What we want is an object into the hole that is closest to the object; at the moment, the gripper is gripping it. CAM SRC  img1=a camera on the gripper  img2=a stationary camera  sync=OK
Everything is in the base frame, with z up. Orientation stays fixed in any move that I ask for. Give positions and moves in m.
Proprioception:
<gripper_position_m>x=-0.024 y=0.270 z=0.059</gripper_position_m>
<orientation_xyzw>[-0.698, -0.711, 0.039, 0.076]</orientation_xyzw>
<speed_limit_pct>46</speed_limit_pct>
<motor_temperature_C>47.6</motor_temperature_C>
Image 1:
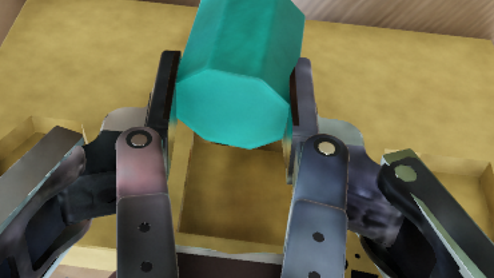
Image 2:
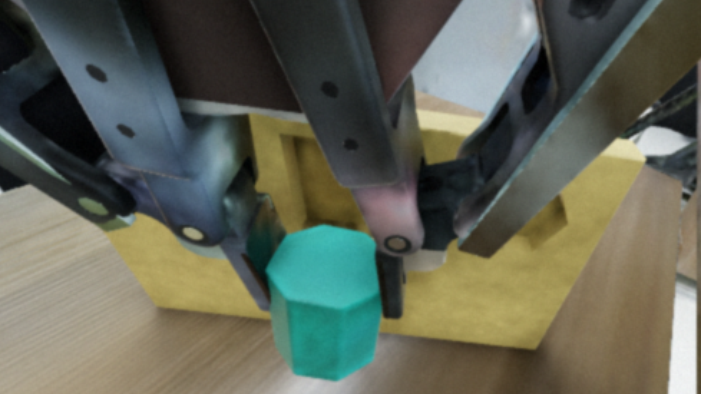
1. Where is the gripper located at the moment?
x=-0.024 y=0.270 z=0.059
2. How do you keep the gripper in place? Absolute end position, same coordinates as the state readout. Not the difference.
x=-0.024 y=0.270 z=0.059
